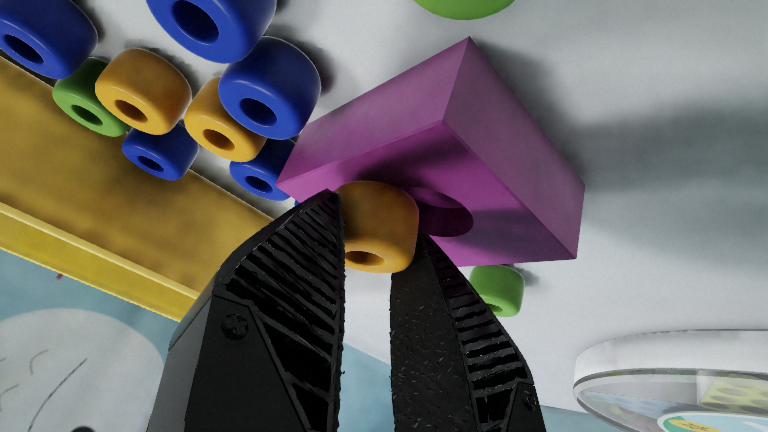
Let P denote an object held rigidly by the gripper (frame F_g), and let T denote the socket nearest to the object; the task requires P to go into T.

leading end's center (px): (375, 201)
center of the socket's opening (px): (427, 213)
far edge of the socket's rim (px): (418, 232)
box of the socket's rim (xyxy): [382, 186, 473, 237]
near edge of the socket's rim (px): (437, 191)
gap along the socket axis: 2.4 mm
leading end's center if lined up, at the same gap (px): (425, 220)
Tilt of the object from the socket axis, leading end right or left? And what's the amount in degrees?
8.8 degrees left
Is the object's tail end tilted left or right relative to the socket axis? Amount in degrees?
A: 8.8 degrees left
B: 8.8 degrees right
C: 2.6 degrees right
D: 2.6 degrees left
B
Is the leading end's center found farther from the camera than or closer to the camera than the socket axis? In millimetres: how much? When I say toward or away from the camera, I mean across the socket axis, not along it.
1.6 mm closer
